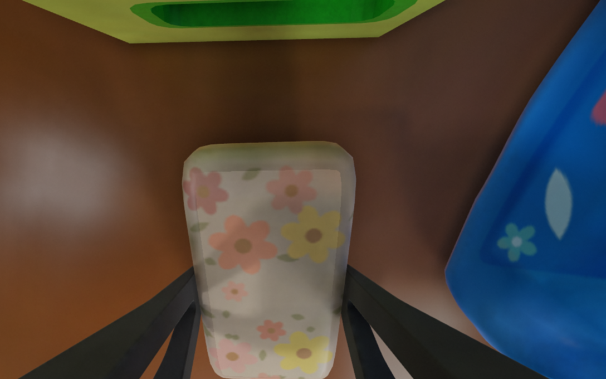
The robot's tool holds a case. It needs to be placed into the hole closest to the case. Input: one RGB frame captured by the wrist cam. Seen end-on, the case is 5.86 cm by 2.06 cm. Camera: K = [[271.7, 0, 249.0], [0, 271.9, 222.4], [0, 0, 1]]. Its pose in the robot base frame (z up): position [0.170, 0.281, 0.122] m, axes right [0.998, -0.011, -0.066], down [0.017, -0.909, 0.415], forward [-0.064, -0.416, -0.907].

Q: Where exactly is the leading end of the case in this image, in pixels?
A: (266, 144)
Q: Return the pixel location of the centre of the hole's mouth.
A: (269, 14)
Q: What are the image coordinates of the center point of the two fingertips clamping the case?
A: (269, 275)
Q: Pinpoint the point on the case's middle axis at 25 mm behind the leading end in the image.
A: (267, 213)
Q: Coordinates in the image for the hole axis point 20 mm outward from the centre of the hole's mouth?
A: (268, 98)
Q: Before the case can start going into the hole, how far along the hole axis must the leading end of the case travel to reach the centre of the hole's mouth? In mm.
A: 34 mm
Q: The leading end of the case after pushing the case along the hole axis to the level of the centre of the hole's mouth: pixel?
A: (267, 19)
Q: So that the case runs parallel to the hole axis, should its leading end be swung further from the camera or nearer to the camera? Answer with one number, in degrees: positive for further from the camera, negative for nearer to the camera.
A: +1
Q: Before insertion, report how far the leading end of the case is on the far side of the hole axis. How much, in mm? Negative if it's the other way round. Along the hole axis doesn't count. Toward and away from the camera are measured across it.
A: +5
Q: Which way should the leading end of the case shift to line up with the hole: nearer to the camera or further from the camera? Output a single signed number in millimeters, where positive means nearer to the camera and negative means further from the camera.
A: +5
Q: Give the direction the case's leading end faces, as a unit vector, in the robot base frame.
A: [-0.03, 1.00, 0.02]
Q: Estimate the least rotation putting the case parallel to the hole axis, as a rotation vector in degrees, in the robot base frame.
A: [-1, 0, -2]
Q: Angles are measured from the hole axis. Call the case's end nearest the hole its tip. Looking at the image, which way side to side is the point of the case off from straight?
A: Left
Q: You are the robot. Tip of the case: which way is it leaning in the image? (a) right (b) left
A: b
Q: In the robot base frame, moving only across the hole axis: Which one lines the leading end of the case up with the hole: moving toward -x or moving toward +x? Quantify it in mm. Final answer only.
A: 0 mm
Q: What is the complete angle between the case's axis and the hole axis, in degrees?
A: 2°
